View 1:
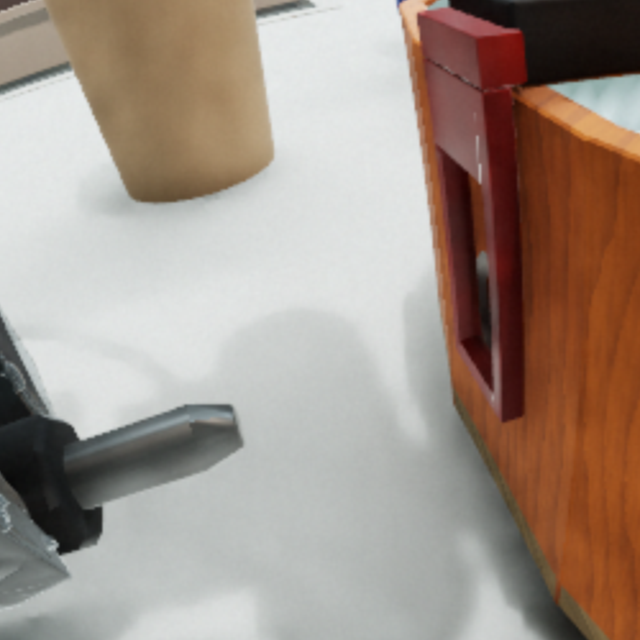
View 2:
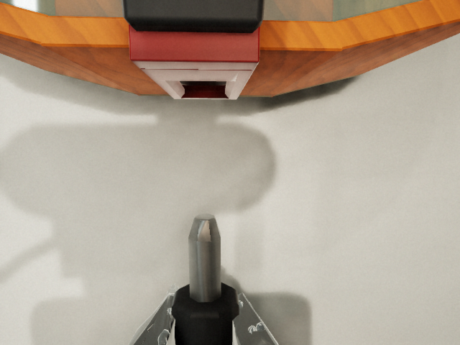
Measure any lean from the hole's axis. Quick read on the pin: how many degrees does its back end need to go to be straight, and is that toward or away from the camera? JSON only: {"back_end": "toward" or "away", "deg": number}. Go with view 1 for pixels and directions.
{"back_end": "toward", "deg": 2}
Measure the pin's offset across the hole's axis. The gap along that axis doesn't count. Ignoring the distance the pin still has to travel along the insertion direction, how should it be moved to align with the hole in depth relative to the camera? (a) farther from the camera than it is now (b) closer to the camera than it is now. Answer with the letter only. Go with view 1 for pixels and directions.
b
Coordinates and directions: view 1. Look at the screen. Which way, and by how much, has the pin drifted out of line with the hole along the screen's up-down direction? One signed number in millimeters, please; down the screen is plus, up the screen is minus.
+10 mm
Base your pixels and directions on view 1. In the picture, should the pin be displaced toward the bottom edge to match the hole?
No
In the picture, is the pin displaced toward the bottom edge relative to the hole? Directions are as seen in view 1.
Yes
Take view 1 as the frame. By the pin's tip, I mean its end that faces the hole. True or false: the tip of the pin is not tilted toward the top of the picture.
False
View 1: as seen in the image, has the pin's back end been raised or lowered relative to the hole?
it's been lowered.
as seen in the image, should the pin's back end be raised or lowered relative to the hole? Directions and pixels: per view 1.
it should be raised.
